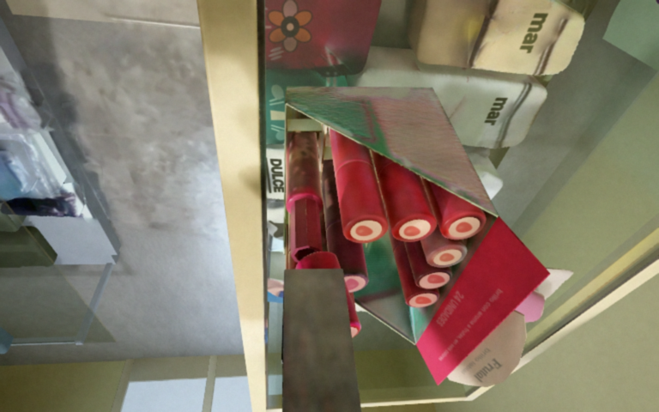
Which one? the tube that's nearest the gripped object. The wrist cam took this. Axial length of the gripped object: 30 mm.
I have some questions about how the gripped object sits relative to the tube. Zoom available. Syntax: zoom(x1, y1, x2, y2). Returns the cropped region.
zoom(250, 210, 350, 310)
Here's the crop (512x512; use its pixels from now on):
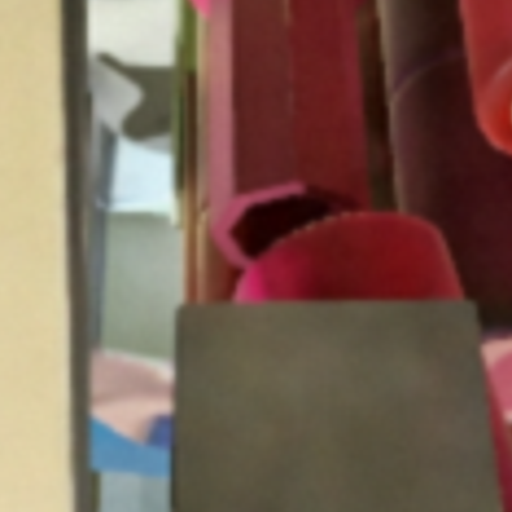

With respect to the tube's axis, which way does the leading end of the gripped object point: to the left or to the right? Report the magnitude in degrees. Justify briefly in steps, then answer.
Leading end at (340, 273)
10 mm back along its center line: (373, 386)
If it were straight, that would be at (347, 388)
The difference has a component of 26.2 px to the right
At about 13.5 px/mm, that's 26.2 / 13.5 = 1.9 mm
Its tail end leans asin(1.9 / 10) = 11° that way, so its leading end points to the left
=> left, 11 degrees

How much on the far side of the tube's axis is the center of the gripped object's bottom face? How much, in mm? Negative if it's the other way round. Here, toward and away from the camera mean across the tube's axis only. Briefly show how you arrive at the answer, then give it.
Leading end at (340, 273), tube at (291, 232)
Gap along the axis ≈ 4.6 mm
Pushed straight on, it lands at (336, 224)
Its miss has a component of 5.1 px nearer to the camera
Scale that way ≈ 7.33 px/mm
Offset = 5.1 / 7.33 = 0.7 mm
=> -0.7

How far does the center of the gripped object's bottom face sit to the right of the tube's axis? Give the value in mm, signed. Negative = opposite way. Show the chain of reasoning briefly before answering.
Leading end at (340, 273), tube at (291, 232)
Gap along the axis ≈ 4.6 mm
Pushed straight on, it lands at (336, 224)
Its miss has a component of 45.4 px to the right
Scale that way ≈ 12.59 px/mm
Offset = 45.4 / 12.59 = 3.6 mm
=> 3.6

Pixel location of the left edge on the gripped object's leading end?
(232, 299)

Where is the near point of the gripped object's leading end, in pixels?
(338, 212)

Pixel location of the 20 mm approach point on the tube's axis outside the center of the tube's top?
(302, 463)

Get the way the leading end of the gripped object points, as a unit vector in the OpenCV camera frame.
[-0.27, -0.73, 0.63]

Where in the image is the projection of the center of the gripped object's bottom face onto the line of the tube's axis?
(294, 281)
